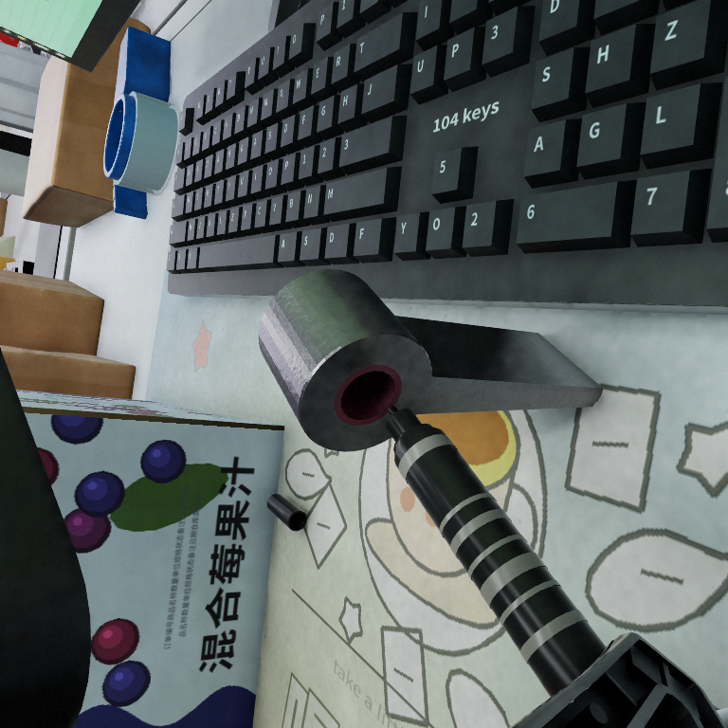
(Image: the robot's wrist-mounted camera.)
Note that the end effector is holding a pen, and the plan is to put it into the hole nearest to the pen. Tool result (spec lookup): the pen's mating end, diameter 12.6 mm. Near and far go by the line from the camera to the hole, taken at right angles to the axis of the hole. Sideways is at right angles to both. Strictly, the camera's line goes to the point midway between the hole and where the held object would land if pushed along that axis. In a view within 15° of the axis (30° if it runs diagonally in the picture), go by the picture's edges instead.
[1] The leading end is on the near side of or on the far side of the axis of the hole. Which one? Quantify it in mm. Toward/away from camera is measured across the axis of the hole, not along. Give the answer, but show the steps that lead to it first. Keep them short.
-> Leading end at [390, 407], hole at [368, 396]
Gap along the axis ≈ 2.7 mm
Pushed straight in, it lands at [385, 400]
Its miss has a component of 13.0 px to the far side
Scale that way ≈ 3.12 px/mm
Offset = 13.0 / 3.12 = 4.2 mm
So: 4.2 mm to the far side

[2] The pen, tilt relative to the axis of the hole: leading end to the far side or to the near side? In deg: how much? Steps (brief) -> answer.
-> If it were straight, the pen would be seen about 47° from end-on
It's seen about 56° from end-on
Its tail end leans 56 - 47 = 9° to the far side, so its leading end points to the near side
So: 9° to the near side

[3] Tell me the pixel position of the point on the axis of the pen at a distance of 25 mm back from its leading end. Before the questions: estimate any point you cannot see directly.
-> [450, 491]

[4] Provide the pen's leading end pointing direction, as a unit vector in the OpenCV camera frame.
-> [-0.46, -0.64, 0.62]

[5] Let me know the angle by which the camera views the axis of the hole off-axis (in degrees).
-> 45

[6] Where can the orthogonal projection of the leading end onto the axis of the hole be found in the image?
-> [373, 403]
